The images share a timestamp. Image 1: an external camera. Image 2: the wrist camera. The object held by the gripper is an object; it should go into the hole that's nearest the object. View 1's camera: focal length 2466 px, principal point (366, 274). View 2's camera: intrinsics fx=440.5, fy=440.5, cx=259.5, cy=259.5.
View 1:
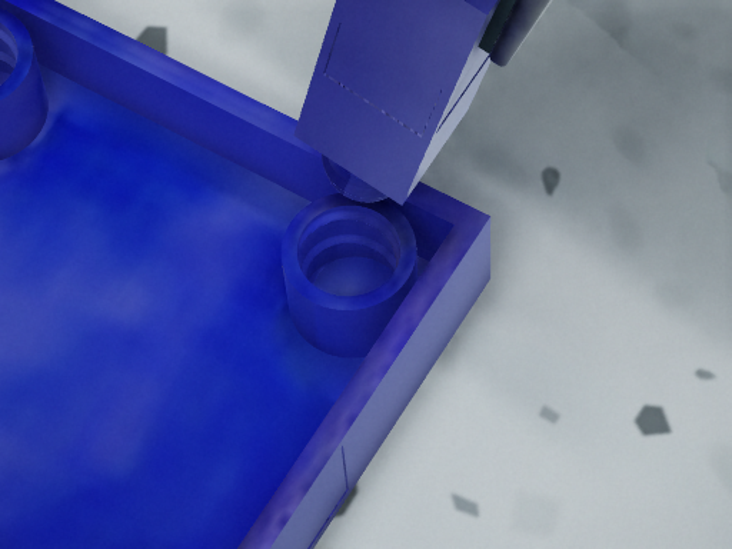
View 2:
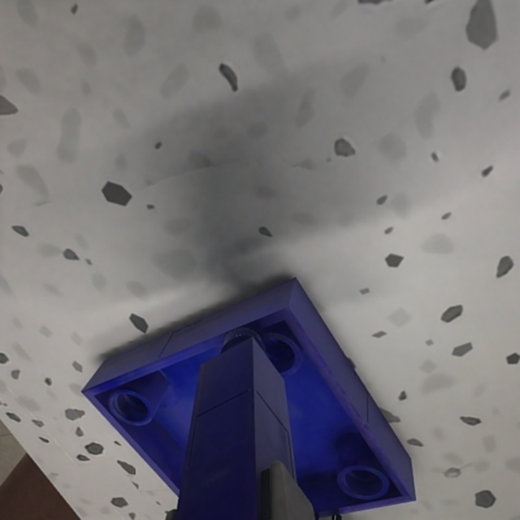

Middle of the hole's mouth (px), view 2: (273, 355)
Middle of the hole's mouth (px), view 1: (348, 250)
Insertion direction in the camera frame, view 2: [0.19, -0.46, 0.87]
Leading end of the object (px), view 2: (242, 343)

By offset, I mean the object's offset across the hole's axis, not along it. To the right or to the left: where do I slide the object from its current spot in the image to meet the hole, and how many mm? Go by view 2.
To the right, 18.0 mm

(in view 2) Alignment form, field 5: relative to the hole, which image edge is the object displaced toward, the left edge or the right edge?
Left edge
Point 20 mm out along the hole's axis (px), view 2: (266, 380)
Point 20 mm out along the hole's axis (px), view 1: (344, 208)
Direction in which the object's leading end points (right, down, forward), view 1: [-0.15, 0.34, 0.93]
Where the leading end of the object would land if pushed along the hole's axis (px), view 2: (246, 334)

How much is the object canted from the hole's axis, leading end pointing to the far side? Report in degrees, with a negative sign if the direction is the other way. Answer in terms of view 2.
9.0

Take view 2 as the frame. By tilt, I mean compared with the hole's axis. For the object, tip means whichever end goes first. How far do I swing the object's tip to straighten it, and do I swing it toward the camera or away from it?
9.0°, toward the camera
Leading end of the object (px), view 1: (365, 163)
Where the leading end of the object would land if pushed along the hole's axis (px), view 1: (366, 180)

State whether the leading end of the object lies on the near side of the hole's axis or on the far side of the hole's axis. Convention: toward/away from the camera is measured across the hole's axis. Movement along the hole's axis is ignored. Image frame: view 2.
Near side

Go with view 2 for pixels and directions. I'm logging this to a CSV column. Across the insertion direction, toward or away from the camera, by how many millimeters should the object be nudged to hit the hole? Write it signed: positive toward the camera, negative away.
-8.6
